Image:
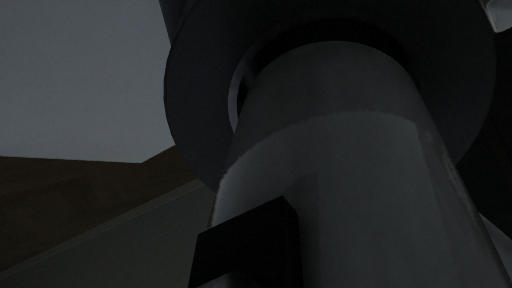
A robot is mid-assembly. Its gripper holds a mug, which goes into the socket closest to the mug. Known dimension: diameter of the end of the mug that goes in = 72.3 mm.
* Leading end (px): [329, 121]
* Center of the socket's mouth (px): [327, 106]
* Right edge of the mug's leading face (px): [421, 103]
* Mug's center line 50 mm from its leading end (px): [336, 211]
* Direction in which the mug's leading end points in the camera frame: [0.08, -0.61, 0.79]
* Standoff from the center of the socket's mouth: 5.1 mm
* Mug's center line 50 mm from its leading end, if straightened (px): [350, 205]
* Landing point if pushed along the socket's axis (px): [328, 114]

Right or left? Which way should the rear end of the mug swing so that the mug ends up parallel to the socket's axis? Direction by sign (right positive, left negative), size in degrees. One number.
5

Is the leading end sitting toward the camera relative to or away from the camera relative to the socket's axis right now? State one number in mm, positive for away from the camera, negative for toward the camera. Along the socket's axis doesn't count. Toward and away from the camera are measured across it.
3.9

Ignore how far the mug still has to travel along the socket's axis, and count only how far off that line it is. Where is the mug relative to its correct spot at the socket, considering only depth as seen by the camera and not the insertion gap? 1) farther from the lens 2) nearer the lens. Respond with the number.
1

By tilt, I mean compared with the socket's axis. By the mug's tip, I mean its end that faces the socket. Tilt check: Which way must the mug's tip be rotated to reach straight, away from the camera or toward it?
The tip must be rotated 2° away from the camera.
